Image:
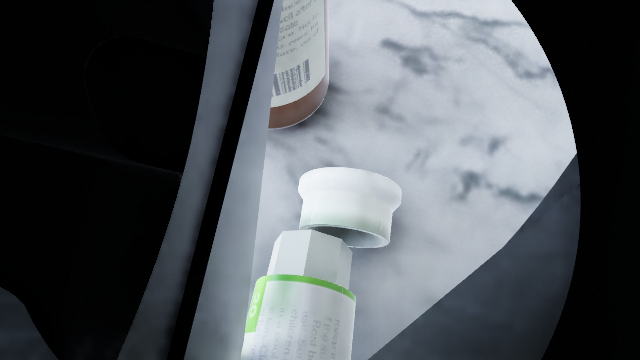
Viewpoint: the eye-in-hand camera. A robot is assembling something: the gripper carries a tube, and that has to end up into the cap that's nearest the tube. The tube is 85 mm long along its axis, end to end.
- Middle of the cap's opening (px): (343, 237)
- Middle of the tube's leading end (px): (313, 246)
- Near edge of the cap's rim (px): (346, 228)
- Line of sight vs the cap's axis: 78 degrees
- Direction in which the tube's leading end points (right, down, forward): [0.15, -0.82, 0.55]
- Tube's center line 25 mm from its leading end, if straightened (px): (299, 335)
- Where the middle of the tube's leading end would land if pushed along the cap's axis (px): (315, 231)
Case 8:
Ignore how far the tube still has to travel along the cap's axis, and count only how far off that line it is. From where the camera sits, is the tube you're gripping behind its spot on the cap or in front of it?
In front
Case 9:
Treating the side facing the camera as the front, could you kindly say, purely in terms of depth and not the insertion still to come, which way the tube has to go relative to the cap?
Toward the back
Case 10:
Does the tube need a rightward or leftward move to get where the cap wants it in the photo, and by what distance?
Rightward, 8.9 mm
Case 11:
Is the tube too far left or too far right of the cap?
left
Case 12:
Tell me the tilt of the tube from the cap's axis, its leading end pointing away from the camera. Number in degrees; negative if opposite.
13
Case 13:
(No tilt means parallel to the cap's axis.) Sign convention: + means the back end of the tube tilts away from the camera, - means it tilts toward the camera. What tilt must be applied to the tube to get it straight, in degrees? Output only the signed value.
+13
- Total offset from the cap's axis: 9.4 mm
